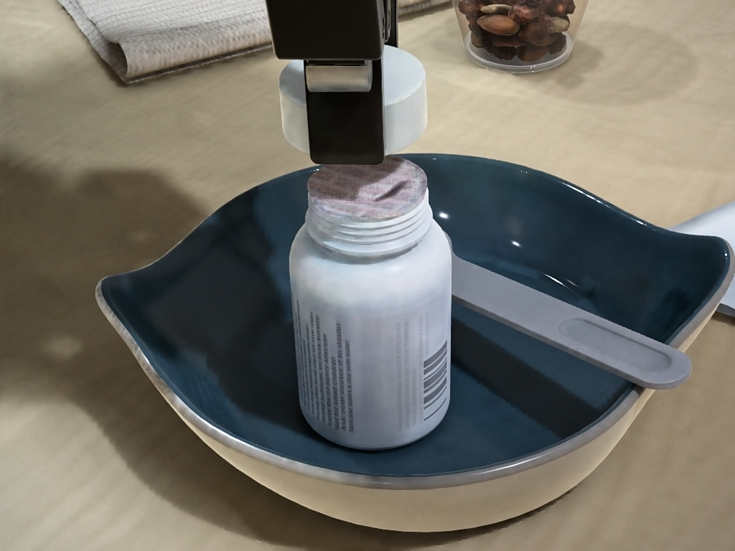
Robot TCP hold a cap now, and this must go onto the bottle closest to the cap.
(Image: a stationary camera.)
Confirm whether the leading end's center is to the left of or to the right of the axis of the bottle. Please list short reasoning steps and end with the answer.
Leading end at (354, 123), bottle at (366, 184)
Gap along the axis ≈ 11.7 mm
Pushed straight on, it lands at (356, 156)
Its miss has a component of 9.5 px to the left
Scale that way ≈ 3.28 px/mm
Offset = 9.5 / 3.28 = 2.9 mm
Answer: Left
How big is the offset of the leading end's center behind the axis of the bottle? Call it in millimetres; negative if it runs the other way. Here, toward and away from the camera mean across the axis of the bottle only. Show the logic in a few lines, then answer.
Leading end at (354, 123), bottle at (366, 184)
Gap along the axis ≈ 11.7 mm
Pushed straight on, it lands at (356, 156)
Its miss has a component of 27.7 px away from the viewer
Scale that way ≈ 1.72 px/mm
Offset = 27.7 / 1.72 = 16.1 mm
Answer: 16.1
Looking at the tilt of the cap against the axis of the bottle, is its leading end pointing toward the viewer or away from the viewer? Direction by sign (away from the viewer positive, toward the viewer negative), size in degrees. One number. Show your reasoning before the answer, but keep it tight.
If it were straight, the cap would be seen about 60° from end-on
It's seen about 61° from end-on
Its upper end leans 61 - 60 = 1° away from the viewer, so its leading end points toward the viewer
Answer: -1
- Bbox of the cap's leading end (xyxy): [283, 89, 427, 161]
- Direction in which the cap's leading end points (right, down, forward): [0.05, 0.81, 0.59]
